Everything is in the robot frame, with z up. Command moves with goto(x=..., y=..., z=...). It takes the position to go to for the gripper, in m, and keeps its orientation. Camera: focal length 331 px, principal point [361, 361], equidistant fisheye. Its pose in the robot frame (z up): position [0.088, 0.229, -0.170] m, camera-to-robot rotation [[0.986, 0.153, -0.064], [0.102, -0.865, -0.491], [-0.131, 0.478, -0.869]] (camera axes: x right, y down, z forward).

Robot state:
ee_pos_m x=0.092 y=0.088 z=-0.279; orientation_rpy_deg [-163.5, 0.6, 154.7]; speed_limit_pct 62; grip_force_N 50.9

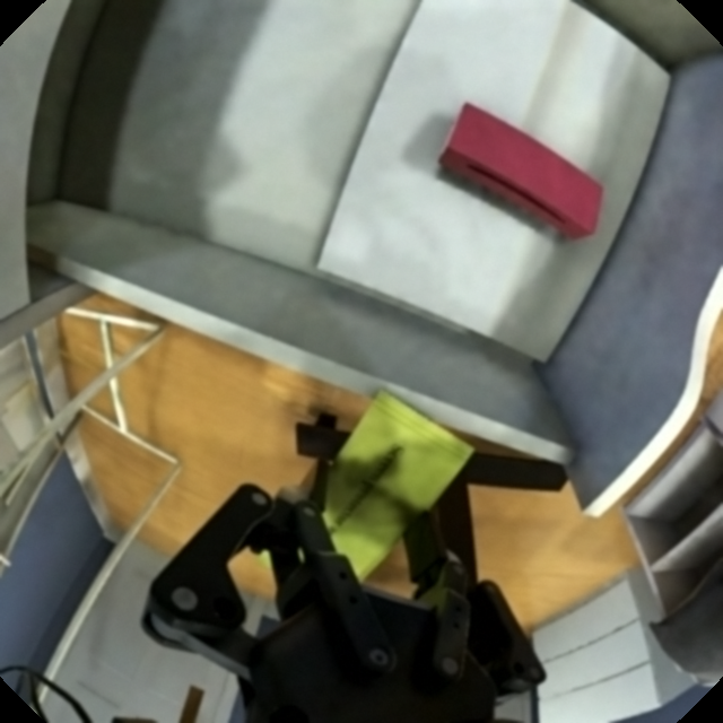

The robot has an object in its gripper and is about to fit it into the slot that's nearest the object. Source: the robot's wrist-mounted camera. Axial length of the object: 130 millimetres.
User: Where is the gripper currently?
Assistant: x=0.092 y=0.088 z=-0.279
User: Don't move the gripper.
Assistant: goto(x=0.092, y=0.088, z=-0.279)
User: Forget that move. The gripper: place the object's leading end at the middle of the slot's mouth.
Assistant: goto(x=0.123, y=0.198, z=-0.330)
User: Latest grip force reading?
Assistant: 50.9 N
